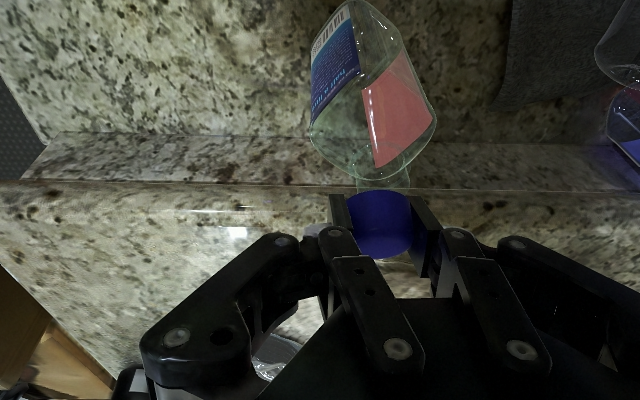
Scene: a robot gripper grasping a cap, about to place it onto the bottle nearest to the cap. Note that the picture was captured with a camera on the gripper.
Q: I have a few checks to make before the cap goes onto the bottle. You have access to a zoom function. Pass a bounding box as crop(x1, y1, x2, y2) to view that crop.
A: crop(300, 180, 420, 300)
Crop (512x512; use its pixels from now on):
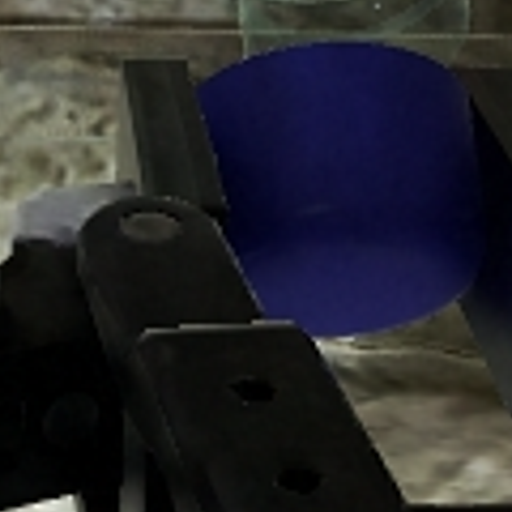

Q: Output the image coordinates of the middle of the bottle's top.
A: [356, 30]

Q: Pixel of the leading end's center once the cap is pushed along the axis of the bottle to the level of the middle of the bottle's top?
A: [307, 37]

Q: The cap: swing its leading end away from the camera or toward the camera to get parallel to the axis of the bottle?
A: Away

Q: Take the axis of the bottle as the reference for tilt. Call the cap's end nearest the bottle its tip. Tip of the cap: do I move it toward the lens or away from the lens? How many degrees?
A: Away from the lens, 12°

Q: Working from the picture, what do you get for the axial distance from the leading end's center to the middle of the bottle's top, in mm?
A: 12.9

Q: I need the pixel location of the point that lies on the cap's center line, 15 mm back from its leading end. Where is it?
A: [333, 246]

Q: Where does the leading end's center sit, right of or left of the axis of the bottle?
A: Left

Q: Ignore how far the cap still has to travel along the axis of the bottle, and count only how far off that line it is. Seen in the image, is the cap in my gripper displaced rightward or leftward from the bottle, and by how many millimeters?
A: Leftward, 5.5 mm

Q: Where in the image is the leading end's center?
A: [320, 119]
